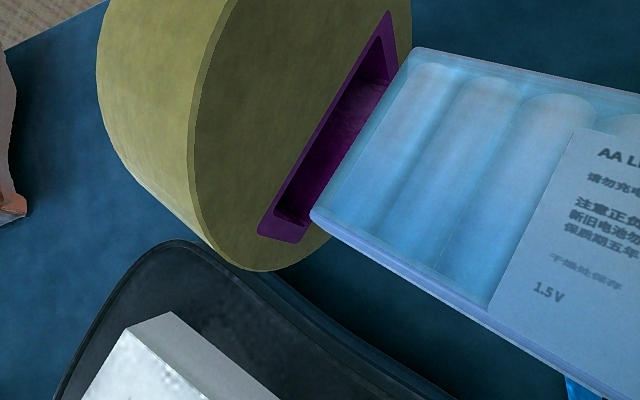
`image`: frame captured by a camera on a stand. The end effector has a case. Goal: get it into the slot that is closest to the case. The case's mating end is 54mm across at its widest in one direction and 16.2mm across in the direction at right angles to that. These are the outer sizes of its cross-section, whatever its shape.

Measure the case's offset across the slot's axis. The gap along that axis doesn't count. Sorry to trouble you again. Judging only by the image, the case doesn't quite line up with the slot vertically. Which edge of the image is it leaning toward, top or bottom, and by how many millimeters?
Top, 2.6 mm
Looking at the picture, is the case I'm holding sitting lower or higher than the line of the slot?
higher
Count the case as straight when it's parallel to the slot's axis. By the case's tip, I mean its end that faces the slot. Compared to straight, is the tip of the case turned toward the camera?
Yes
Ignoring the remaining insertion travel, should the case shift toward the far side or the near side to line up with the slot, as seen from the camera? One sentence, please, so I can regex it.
It should shift toward the far side.
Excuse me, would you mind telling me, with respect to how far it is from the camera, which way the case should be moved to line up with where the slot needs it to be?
Farther from the camera
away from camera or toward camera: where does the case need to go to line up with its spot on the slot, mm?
away from camera, 3.5 mm
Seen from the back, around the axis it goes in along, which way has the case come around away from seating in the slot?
Clockwise
